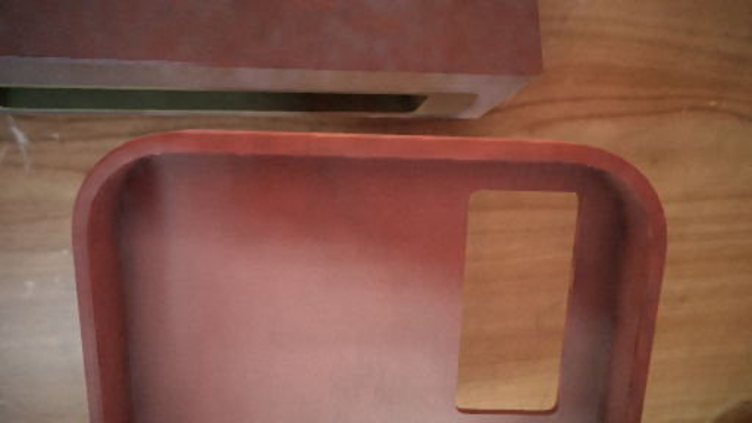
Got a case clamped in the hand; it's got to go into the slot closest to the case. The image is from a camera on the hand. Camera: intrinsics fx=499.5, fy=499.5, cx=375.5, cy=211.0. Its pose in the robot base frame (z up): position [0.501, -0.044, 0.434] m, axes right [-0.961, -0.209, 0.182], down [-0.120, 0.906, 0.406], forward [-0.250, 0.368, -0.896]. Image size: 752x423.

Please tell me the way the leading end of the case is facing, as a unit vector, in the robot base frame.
[0.14, -0.97, -0.21]

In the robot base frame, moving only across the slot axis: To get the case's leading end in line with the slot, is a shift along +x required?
yes

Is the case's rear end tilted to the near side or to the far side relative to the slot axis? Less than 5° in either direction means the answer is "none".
far side

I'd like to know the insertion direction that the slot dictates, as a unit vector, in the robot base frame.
[0.14, -0.86, -0.49]

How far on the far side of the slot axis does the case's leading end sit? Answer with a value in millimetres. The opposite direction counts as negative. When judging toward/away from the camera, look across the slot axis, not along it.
-29

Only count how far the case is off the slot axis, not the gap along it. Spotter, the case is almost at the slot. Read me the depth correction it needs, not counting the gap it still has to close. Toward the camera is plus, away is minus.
-29 mm

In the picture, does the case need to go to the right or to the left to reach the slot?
It needs to go to the left.

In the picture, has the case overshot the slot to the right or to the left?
It has overshot to the right.

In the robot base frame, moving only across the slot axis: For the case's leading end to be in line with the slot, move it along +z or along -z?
-z

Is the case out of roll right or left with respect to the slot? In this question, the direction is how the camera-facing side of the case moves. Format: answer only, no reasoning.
left

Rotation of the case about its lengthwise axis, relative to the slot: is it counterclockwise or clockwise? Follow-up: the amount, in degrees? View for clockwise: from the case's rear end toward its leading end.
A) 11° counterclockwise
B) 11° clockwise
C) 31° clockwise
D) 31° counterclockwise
A
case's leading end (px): (374, 135)
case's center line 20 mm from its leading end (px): (370, 283)
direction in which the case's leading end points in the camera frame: [0.03, -0.98, -0.21]
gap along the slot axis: 13 mm
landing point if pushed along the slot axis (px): (369, 34)
